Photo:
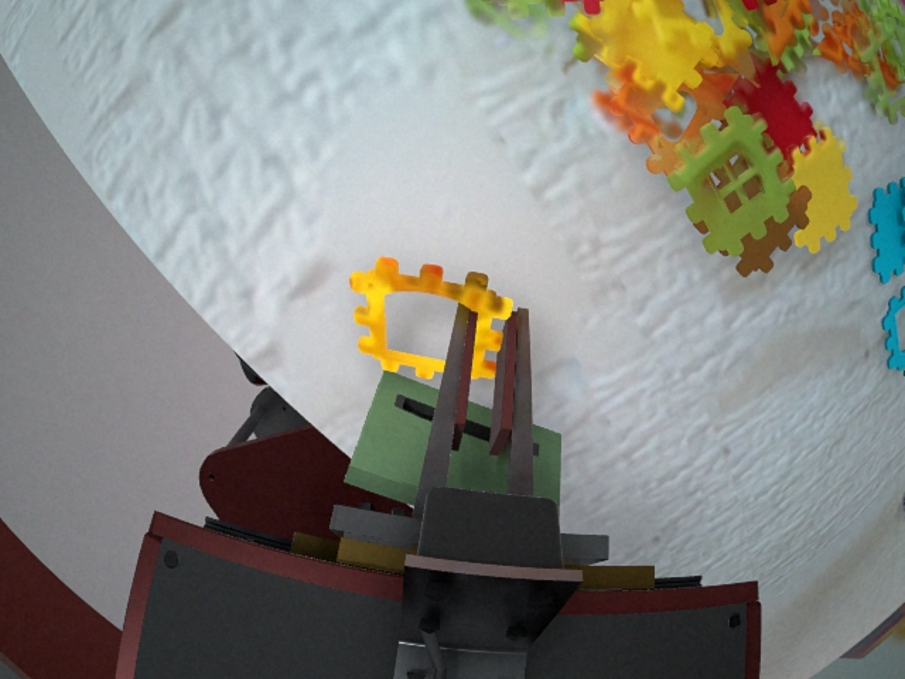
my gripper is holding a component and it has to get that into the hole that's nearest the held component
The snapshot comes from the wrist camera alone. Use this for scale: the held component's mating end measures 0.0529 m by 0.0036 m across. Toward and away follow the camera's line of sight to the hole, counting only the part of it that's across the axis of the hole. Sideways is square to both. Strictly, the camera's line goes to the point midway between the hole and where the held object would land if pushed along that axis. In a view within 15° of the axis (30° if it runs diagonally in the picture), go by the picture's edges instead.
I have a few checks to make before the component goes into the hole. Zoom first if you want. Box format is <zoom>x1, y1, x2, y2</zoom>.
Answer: <zoom>160, 190, 570, 600</zoom>
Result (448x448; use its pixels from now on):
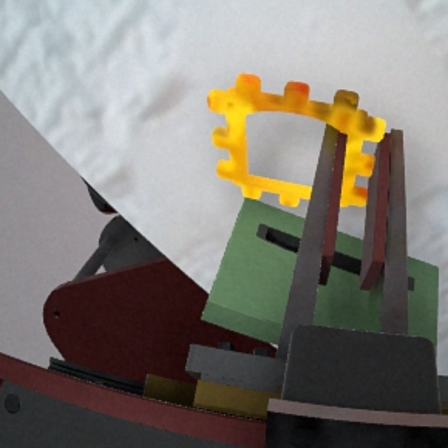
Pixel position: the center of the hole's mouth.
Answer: (338, 260)
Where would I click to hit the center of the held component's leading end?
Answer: (289, 203)
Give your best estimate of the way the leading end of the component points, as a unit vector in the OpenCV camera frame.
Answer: [-0.08, 0.67, 0.73]
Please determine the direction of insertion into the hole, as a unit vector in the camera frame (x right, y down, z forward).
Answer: [-0.35, 0.64, 0.68]
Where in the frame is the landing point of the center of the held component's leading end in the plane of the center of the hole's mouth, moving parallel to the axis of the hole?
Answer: (284, 213)
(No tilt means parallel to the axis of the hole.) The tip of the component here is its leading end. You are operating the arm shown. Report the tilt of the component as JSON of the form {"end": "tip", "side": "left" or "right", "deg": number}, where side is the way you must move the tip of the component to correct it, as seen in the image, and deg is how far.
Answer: {"end": "tip", "side": "left", "deg": 14}
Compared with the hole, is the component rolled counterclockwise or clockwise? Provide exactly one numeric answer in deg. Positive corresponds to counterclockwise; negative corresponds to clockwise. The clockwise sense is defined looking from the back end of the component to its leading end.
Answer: 0
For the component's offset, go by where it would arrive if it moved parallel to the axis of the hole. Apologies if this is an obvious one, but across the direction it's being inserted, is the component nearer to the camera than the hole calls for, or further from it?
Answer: further
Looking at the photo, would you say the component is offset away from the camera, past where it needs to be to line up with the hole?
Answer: Yes
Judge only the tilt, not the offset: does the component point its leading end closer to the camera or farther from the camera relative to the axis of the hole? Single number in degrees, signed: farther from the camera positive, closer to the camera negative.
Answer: +8
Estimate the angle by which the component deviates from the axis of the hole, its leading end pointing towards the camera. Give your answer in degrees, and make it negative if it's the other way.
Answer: -8
